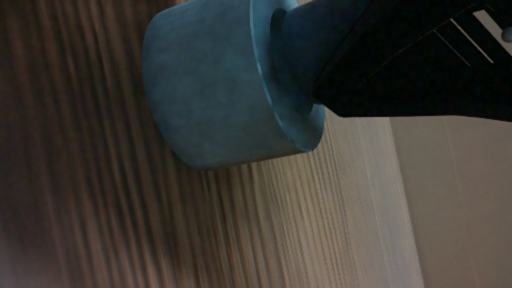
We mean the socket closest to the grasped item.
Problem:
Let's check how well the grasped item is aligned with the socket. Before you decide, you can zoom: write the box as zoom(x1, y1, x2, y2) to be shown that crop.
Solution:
zoom(160, 0, 340, 180)
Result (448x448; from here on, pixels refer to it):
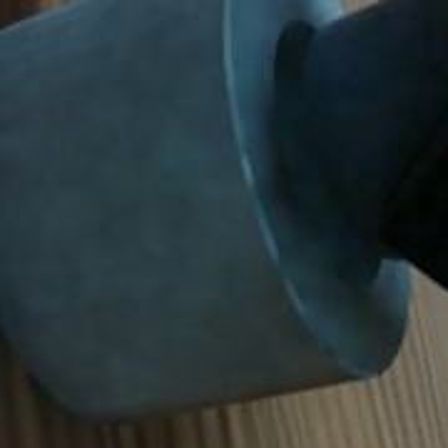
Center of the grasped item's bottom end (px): x=373, y=140
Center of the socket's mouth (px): x=333, y=156
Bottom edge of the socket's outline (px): x=368, y=287
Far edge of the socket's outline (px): x=371, y=145
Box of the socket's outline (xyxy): [273, 20, 383, 289]
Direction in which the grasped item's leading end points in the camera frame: [-0.79, 0.19, 0.59]
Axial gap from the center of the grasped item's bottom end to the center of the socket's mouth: 6.3 mm
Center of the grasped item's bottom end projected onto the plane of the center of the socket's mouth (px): x=328, y=153

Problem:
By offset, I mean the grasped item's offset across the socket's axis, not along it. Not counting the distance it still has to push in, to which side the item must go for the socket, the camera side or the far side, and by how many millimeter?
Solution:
To the far side, 1.7 mm.

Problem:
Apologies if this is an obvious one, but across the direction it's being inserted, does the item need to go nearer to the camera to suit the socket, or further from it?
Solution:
further

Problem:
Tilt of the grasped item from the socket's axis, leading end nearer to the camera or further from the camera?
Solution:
Further

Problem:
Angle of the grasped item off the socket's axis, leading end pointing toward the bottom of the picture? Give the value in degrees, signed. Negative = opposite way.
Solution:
3

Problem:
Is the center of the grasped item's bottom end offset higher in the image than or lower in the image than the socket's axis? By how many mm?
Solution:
Higher, 0.6 mm
